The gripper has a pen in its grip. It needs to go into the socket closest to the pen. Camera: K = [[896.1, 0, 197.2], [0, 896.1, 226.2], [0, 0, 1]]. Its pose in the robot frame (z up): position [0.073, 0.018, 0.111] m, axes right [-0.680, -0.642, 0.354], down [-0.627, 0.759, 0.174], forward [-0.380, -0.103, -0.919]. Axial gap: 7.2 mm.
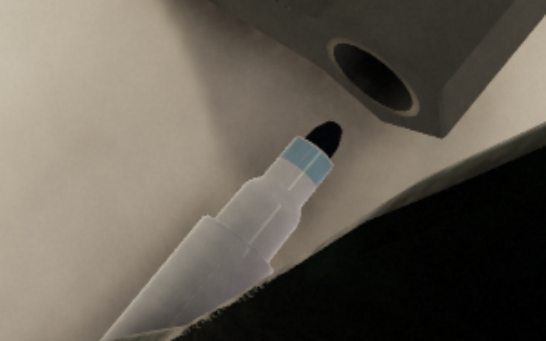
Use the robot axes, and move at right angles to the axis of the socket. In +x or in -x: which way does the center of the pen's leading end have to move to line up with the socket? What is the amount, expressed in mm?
-x, 1 mm
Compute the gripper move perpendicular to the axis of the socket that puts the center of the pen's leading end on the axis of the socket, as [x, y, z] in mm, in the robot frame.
[-0.7, 0.0, -2.4]
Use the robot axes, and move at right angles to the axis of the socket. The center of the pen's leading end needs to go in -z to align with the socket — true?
yes
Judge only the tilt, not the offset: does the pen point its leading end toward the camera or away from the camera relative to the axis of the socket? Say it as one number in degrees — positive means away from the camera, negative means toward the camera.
0
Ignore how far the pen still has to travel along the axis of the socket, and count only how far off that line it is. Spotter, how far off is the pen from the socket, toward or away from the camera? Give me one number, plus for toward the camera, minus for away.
+2 mm
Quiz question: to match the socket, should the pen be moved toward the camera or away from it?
Away from it
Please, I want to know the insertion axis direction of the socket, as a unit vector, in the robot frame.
[0.00, -1.00, 0.00]
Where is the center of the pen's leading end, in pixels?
(337, 124)
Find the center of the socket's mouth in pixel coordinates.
(372, 77)
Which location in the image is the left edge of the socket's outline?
(334, 46)
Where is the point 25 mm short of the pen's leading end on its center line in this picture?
(183, 310)
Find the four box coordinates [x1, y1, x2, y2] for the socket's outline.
[333, 43, 412, 111]
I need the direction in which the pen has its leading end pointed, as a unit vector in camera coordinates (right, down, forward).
[0.64, -0.76, 0.10]
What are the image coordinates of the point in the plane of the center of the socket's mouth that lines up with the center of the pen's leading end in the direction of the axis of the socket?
(380, 73)
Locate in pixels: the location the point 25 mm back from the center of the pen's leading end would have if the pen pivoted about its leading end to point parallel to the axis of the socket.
(182, 309)
